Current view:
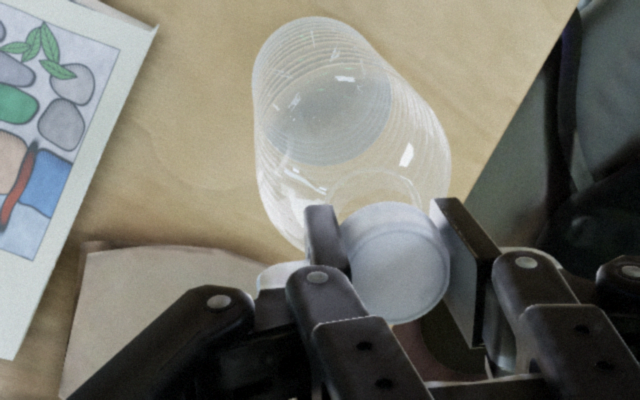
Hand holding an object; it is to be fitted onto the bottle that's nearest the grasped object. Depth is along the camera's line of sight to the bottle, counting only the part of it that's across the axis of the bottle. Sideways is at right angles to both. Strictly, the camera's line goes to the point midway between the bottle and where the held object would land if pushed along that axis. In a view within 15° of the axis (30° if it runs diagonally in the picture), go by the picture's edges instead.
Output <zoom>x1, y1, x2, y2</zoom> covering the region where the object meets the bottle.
<zoom>260, 120, 460, 320</zoom>
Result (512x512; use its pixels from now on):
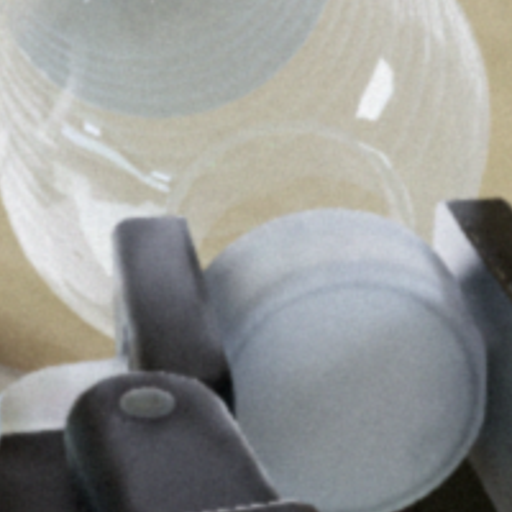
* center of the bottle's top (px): [288, 247]
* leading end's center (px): [320, 343]
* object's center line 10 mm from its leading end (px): [341, 392]
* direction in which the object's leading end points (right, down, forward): [-0.10, -0.37, 0.92]
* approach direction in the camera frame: [-0.10, -0.37, 0.92]
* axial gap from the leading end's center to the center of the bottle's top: 17.9 mm
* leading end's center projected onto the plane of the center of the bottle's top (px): [289, 267]
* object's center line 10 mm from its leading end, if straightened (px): [341, 392]
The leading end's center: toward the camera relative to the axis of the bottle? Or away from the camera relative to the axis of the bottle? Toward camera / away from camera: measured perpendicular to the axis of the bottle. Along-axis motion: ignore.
away
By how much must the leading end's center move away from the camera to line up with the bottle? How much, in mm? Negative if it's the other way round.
-2.2
